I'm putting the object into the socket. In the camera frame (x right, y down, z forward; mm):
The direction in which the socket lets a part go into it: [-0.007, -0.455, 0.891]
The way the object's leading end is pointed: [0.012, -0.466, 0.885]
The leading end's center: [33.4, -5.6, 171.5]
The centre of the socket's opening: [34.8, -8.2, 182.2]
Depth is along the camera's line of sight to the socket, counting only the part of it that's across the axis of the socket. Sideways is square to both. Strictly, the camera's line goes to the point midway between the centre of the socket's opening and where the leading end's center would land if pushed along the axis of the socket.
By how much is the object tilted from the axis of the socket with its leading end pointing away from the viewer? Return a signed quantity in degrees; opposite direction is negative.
-0.2
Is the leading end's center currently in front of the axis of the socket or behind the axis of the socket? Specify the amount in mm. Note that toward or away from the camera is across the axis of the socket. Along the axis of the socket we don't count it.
in front, 2.9 mm
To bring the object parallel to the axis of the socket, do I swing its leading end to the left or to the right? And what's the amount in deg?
left, 1.3°
